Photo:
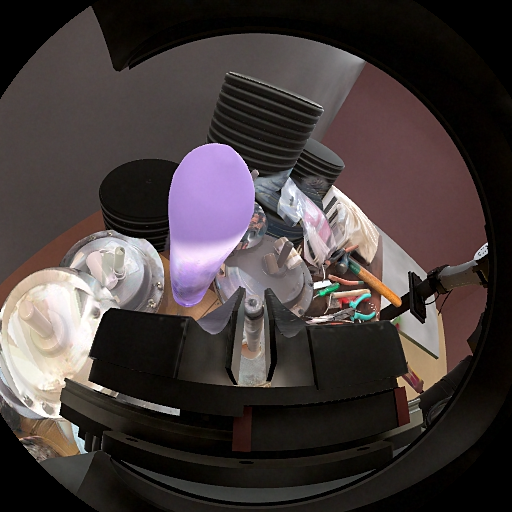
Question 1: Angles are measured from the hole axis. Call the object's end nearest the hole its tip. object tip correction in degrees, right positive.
-19
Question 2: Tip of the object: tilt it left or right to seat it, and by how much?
Left by 19°
